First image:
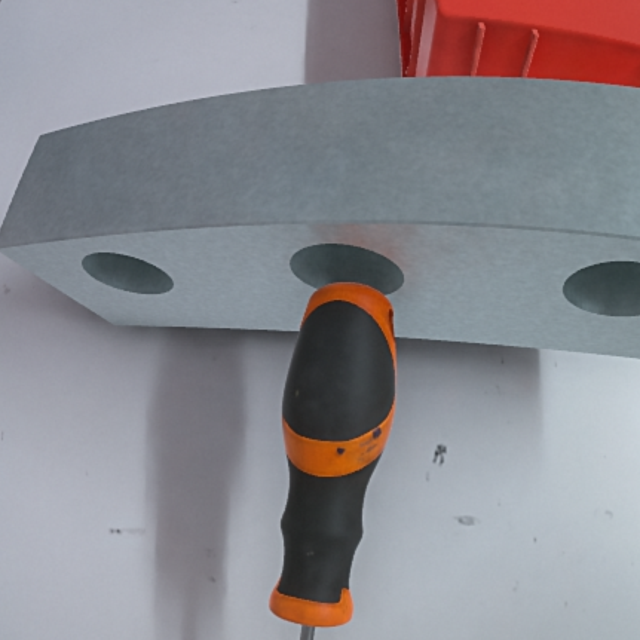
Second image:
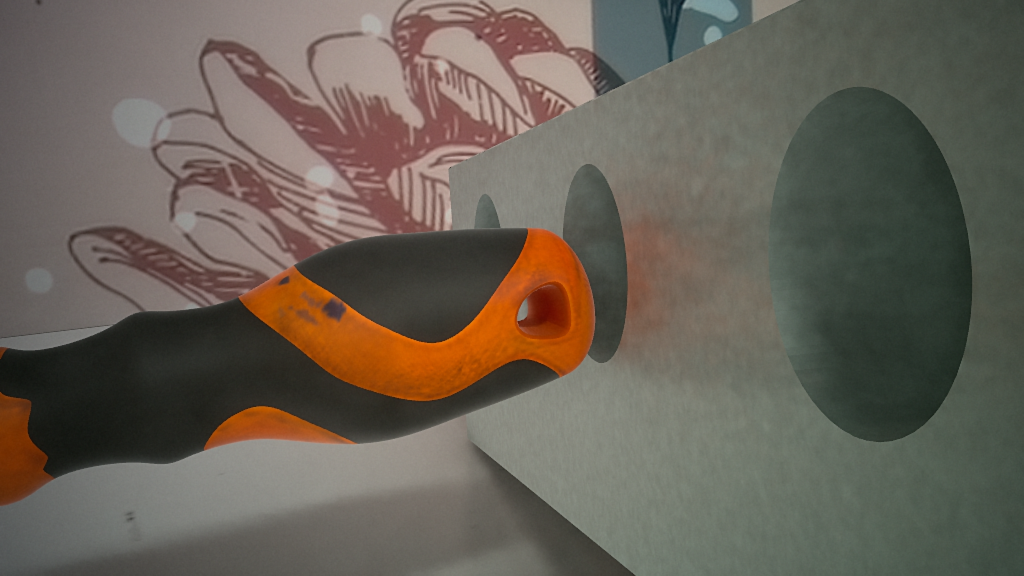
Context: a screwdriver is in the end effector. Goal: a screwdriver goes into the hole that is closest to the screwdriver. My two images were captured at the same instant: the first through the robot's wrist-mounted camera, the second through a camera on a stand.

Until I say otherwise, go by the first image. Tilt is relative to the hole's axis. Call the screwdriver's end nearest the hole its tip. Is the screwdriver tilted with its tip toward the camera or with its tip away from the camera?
It's tilted 8° with its tip toward the camera.
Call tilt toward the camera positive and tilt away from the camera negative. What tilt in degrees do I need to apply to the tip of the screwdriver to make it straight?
-8°
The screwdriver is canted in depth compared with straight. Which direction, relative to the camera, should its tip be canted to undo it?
Away from the camera
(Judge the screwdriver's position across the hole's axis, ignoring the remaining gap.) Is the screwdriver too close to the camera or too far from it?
Too far
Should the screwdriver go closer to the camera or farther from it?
Closer
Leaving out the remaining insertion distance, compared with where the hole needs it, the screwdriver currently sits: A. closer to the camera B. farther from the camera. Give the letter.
B
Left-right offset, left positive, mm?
-2 mm
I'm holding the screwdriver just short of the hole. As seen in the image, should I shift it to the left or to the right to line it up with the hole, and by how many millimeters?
To the left, 2 mm
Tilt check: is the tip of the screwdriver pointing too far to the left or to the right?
left
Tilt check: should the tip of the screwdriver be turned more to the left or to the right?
right
